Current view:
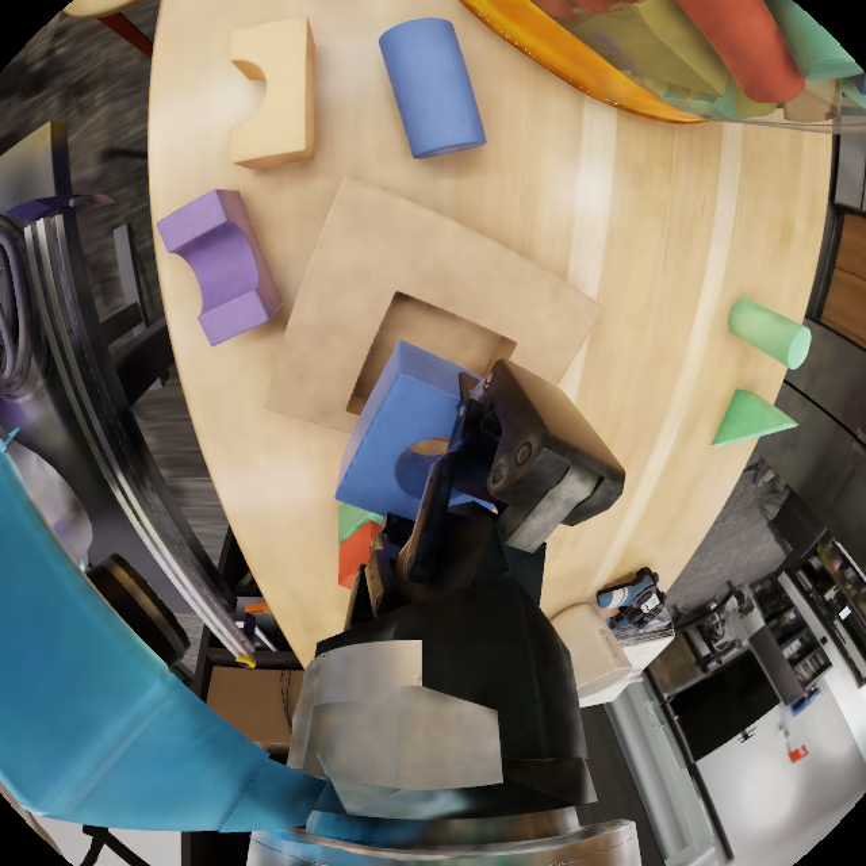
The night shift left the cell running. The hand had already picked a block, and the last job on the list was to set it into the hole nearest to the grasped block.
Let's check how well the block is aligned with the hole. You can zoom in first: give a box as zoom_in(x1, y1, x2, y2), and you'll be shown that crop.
zoom_in(210, 170, 560, 520)
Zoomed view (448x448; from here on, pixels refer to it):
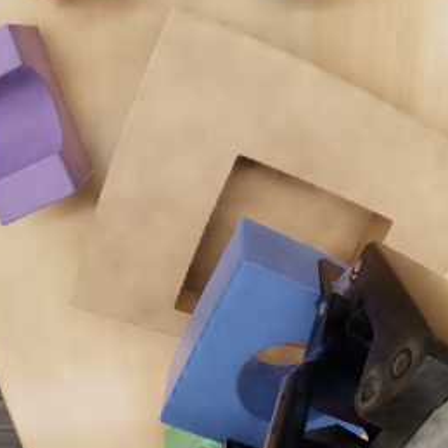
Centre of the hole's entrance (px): (282, 264)
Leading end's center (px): (285, 328)
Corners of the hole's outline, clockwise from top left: (237, 152), (395, 221), (319, 354), (172, 309)
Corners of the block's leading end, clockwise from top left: (242, 214), (407, 293), (317, 416), (168, 362)
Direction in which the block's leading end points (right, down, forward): [-0.07, -0.56, 0.82]
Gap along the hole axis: 0.025 m
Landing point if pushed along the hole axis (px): (276, 300)
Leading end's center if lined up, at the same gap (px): (292, 290)
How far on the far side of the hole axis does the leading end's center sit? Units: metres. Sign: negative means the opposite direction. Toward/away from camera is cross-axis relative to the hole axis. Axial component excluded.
0.016
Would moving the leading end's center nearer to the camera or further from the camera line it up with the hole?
Nearer
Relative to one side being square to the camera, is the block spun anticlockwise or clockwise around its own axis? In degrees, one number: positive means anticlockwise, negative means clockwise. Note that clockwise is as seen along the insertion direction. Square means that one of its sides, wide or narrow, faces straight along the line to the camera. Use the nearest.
-34
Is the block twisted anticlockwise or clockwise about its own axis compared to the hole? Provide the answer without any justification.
Clockwise
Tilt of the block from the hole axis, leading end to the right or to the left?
Right
